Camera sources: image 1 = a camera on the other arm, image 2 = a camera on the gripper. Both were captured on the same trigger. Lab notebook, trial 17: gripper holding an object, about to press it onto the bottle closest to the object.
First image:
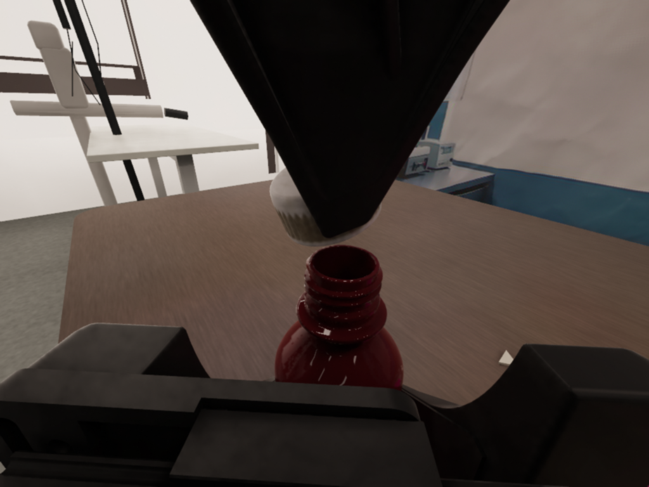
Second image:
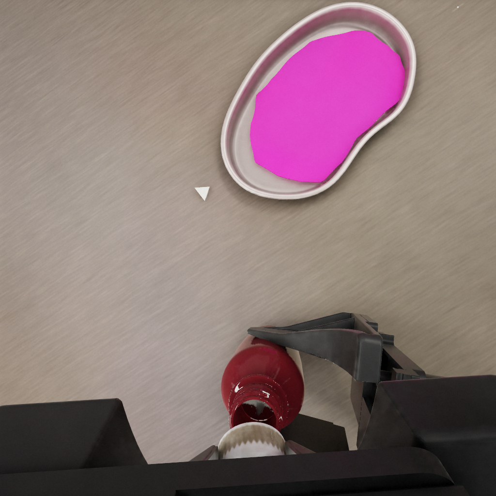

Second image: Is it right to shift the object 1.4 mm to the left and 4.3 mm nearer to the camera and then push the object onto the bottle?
Not yet. Swing the object's rear end 14° to the left and 17° nearer to the camera, pivoting on its leading end. Then make that move, and guide it straight on.
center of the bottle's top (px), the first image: (343, 261)
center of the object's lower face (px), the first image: (332, 214)
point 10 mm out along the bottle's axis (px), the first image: (345, 234)
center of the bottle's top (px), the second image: (254, 422)
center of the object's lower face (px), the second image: (251, 450)
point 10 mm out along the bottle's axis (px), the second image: (252, 431)
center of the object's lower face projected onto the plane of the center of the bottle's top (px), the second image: (255, 431)
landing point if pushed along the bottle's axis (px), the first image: (331, 262)
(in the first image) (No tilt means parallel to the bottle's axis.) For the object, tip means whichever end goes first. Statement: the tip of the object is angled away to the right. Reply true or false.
true
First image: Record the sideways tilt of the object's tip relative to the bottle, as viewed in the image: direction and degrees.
Right, 17°
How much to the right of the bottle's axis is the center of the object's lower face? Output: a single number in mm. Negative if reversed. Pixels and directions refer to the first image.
-4.4
